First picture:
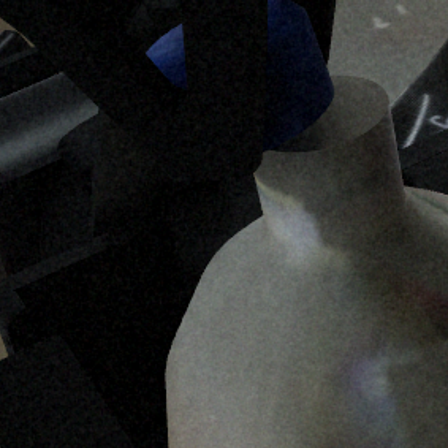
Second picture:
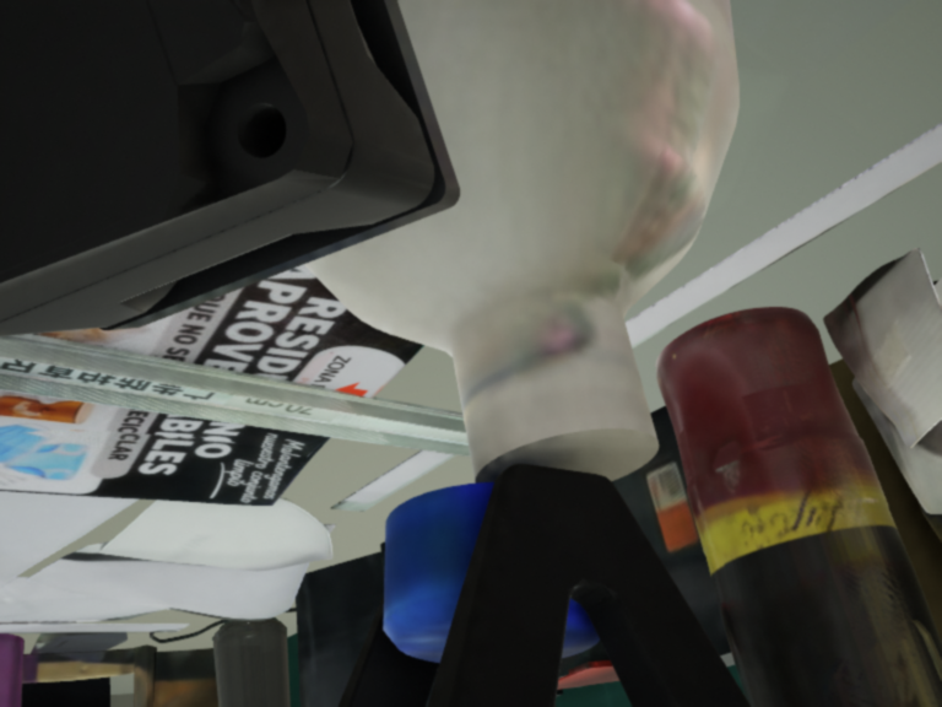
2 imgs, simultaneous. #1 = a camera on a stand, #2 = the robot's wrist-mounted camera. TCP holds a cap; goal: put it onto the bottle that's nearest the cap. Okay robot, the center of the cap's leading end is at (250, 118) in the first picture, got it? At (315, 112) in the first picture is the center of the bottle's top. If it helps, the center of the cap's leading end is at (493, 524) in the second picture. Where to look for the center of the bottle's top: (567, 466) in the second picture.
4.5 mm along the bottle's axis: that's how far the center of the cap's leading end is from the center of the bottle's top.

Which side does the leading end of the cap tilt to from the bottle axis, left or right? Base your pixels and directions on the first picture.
right

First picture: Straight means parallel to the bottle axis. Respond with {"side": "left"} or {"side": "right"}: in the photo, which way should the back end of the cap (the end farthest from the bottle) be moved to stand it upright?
{"side": "right"}

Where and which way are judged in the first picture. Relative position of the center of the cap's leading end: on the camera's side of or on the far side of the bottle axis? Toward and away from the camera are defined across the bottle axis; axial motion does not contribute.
camera's side

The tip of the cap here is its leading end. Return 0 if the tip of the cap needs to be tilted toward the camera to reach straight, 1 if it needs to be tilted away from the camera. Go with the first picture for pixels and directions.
1
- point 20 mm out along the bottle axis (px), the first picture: (292, 2)
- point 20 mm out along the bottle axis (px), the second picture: (603, 622)
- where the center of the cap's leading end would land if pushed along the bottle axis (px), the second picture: (487, 492)
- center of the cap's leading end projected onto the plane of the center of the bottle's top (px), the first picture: (255, 142)

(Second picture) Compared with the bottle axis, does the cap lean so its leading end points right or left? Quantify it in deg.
right, 8 deg

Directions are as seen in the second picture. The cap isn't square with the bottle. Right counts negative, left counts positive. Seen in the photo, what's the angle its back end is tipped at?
8°
